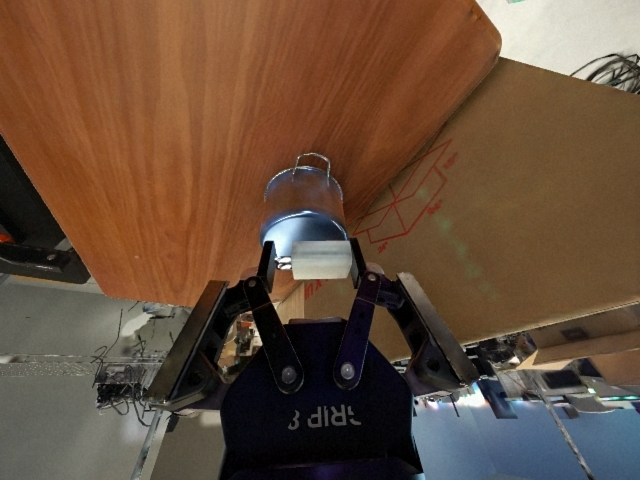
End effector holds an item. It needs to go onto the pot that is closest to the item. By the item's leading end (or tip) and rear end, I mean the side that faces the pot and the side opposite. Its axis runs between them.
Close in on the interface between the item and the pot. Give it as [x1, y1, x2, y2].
[220, 90, 430, 300]
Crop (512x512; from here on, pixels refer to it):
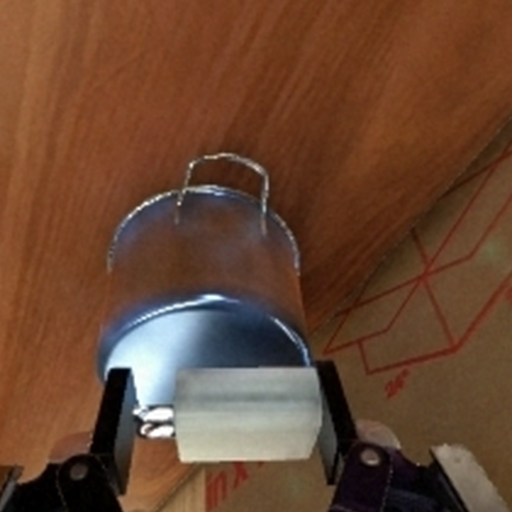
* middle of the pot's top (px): (207, 380)
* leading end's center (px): (244, 387)
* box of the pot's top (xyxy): [100, 303, 309, 435]
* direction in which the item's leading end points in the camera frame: [-0.04, -0.83, 0.55]
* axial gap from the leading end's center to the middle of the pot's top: 16 mm
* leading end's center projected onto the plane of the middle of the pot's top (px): (241, 356)
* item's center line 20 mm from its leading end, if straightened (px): (247, 434)
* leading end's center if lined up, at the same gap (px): (207, 412)
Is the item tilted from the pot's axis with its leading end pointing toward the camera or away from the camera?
toward
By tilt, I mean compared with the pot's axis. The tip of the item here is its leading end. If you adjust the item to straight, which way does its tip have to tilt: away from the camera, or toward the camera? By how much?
Away from the camera, 6 degrees
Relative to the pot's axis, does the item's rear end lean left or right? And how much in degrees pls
left, 1 degree
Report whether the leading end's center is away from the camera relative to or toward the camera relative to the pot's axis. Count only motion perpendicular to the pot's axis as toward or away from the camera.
toward
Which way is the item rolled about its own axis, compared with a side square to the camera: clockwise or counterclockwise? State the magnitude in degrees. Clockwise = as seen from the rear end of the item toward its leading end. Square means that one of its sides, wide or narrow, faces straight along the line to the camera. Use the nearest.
clockwise, 4 degrees
